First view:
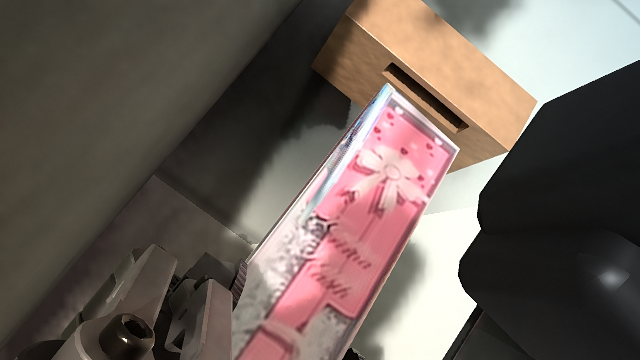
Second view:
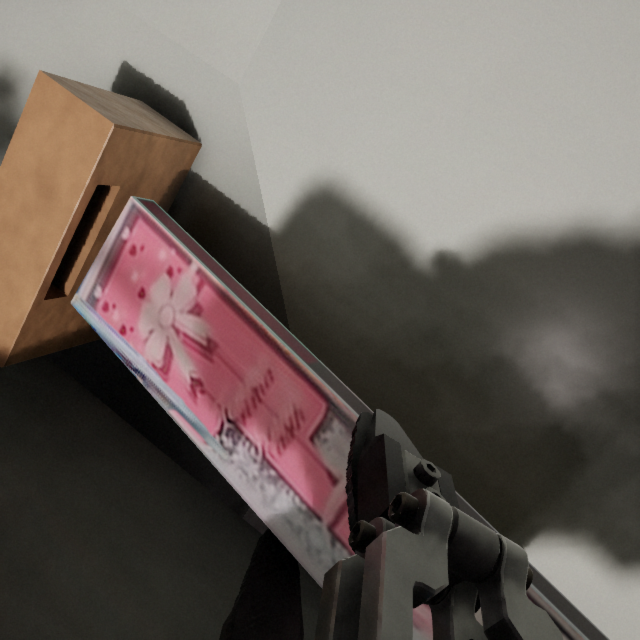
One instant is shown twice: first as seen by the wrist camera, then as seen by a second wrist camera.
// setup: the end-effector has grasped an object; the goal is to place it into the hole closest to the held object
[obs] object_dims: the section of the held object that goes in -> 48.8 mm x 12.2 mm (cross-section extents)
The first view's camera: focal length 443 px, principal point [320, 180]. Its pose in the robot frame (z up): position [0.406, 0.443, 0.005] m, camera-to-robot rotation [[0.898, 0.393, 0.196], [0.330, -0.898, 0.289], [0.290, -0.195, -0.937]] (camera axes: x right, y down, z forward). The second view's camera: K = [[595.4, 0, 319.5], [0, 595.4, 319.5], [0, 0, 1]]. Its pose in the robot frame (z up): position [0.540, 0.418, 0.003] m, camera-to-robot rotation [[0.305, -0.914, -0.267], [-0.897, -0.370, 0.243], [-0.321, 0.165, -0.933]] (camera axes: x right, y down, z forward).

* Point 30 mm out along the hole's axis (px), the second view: [141, 290]
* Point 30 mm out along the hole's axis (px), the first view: [395, 144]
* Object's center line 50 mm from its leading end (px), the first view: [370, 191]
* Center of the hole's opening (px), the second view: [81, 243]
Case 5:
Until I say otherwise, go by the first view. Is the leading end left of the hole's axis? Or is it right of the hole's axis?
Right
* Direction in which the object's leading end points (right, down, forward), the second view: [-0.69, -0.65, 0.31]
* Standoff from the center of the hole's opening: 11 mm
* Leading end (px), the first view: [417, 120]
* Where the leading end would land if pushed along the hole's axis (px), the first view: [427, 105]
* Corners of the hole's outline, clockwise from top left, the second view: [96, 184], [121, 186], [68, 296], [42, 300]
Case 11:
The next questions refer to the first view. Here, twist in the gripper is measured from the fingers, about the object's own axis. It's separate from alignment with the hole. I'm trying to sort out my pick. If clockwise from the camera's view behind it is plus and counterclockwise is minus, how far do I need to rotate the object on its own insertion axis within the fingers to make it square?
-2°
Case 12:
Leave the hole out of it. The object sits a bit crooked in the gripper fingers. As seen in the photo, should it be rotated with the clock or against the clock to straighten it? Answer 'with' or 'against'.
against
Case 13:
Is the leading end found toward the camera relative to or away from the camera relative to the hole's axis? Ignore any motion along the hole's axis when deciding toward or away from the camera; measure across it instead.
Away
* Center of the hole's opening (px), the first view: [424, 99]
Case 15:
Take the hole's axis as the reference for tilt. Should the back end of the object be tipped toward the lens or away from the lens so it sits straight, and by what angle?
Away from the lens, 11°
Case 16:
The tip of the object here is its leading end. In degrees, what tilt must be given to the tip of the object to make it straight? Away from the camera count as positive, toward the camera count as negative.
-11°
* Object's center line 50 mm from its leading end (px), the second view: [196, 341]
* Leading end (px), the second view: [110, 251]
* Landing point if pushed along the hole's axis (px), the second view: [90, 235]
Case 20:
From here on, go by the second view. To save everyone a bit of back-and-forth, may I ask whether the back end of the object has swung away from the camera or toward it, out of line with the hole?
Toward
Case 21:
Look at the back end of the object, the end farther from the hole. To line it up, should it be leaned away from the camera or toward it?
Away
